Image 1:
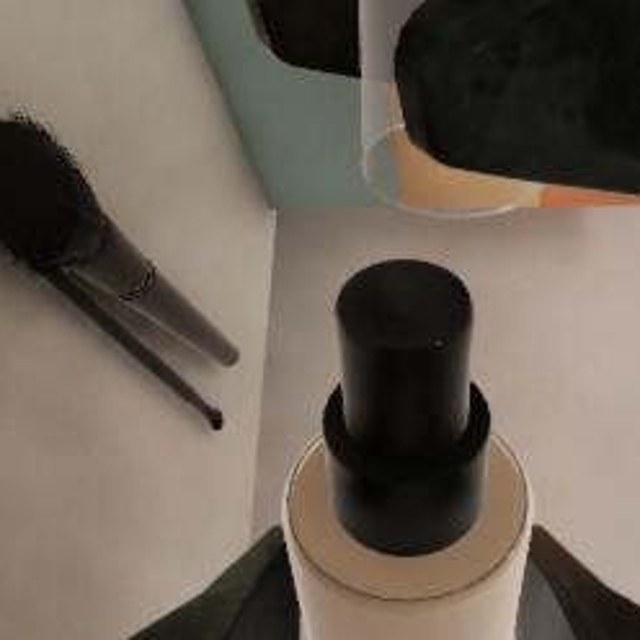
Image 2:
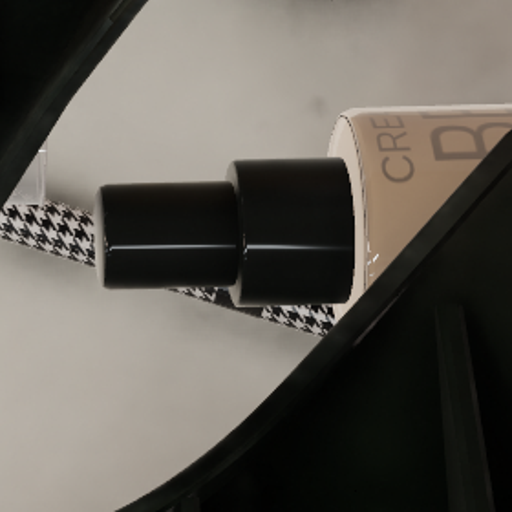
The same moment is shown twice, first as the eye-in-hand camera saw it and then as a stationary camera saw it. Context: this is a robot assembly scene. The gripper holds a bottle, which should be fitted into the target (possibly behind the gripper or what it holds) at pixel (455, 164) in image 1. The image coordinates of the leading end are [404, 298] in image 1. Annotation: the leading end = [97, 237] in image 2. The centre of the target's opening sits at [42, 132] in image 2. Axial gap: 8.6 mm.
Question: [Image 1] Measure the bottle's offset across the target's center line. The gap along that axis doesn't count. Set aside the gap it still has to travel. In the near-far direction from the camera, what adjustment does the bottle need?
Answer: Move it farther from the camera.

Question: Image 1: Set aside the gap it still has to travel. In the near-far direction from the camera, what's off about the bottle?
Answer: It's too near the camera.

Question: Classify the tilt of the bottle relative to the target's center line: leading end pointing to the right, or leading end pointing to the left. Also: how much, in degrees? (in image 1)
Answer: 0°

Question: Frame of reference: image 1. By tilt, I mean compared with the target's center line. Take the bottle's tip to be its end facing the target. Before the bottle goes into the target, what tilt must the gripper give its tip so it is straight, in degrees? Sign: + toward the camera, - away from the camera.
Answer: -2°

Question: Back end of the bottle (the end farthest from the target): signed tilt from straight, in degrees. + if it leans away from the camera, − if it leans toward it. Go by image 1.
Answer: 2°
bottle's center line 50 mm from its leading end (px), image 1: [409, 536]
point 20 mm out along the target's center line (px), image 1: [451, 294]
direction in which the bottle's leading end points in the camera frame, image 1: [0.02, -0.68, -0.73]
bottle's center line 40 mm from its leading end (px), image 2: [358, 229]
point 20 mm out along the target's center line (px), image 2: [174, 133]
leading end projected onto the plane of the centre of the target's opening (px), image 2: [41, 236]
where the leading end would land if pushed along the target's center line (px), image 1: [403, 236]
